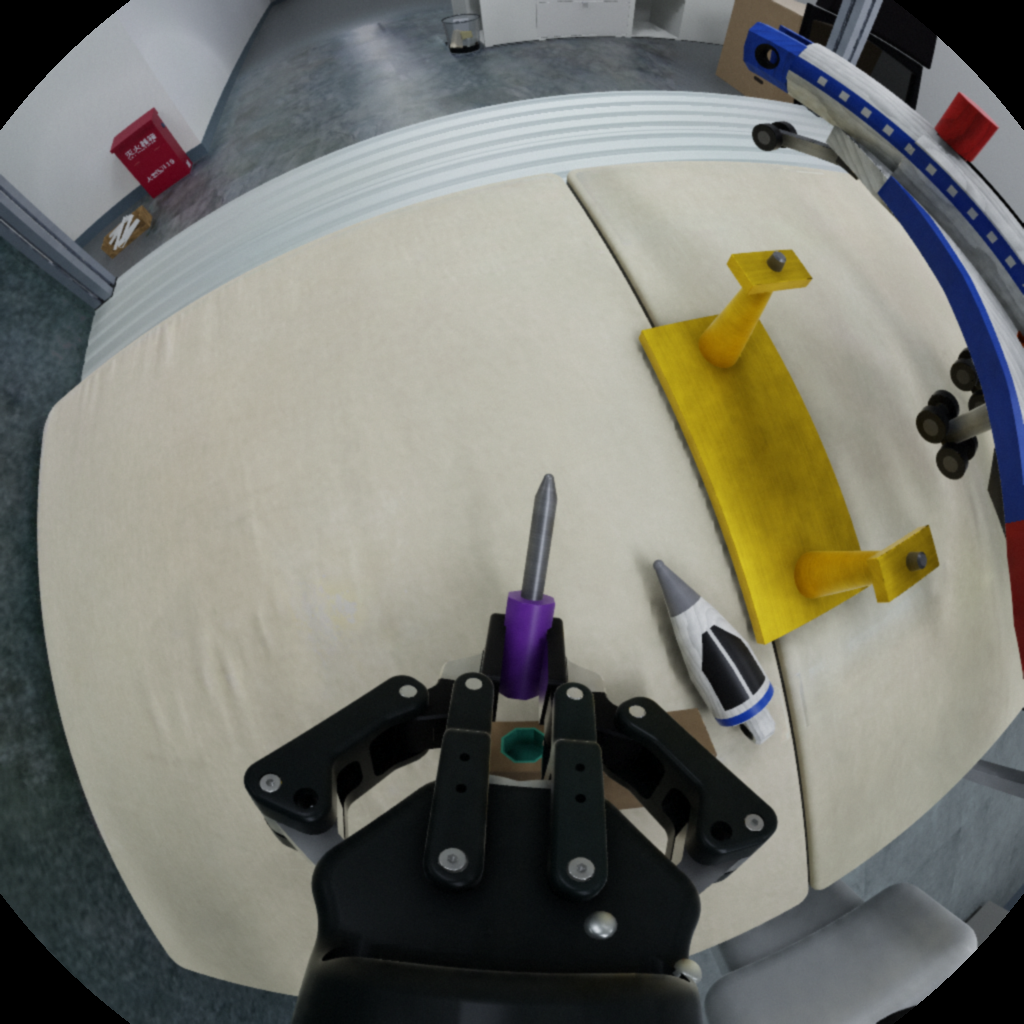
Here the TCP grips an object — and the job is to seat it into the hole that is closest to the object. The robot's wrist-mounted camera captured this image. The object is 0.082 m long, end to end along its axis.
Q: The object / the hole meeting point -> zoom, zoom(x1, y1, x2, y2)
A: zoom(420, 510, 710, 800)
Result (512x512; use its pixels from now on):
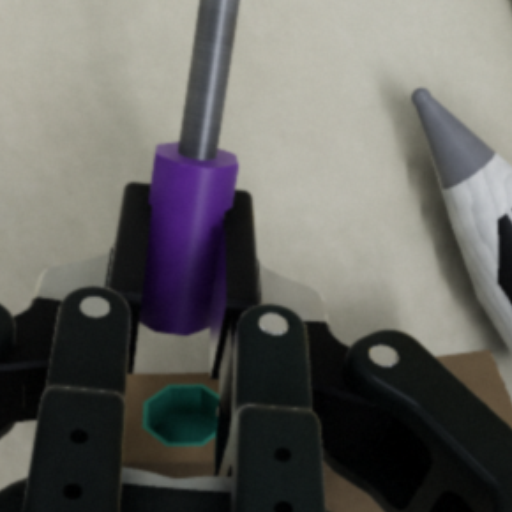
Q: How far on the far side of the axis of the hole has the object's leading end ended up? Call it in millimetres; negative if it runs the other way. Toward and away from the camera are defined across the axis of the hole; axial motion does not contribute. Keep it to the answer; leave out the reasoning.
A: 2.9
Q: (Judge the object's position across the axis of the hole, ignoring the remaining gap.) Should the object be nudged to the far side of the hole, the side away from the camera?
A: No
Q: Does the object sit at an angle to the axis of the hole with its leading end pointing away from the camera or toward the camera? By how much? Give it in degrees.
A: toward, 14°
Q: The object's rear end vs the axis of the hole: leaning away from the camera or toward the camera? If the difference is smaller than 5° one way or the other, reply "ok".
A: away
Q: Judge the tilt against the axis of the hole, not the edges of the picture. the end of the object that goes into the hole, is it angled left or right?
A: left
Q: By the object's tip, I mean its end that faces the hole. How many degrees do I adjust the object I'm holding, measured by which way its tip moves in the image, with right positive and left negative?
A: 11°
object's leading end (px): [171, 316]
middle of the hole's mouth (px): [185, 414]
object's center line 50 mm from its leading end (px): [205, 96]
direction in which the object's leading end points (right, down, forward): [-0.13, 0.99, 0.09]
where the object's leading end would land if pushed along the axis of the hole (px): [176, 405]
